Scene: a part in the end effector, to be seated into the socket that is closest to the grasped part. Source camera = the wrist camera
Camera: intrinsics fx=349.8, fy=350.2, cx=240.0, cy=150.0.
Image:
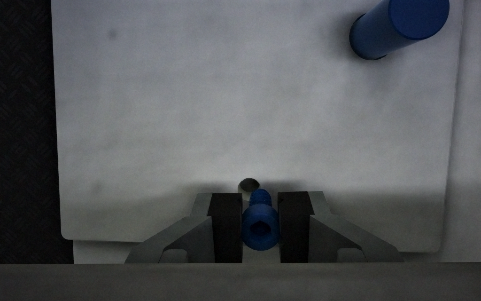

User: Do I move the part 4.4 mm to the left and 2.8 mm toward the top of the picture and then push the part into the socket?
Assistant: Not yet. Tilt the part's back end 6 degrees toward the top of the picture, pivoting on its leading end. Then make that move, and push it straight in.
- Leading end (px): (260, 198)
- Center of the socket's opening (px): (249, 189)
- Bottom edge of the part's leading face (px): (260, 209)
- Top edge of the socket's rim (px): (249, 178)
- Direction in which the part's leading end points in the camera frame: [0.06, -0.23, 0.97]
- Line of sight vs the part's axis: 21 degrees
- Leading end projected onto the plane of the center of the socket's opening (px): (260, 196)
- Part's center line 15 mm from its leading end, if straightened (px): (261, 210)
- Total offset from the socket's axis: 5.2 mm
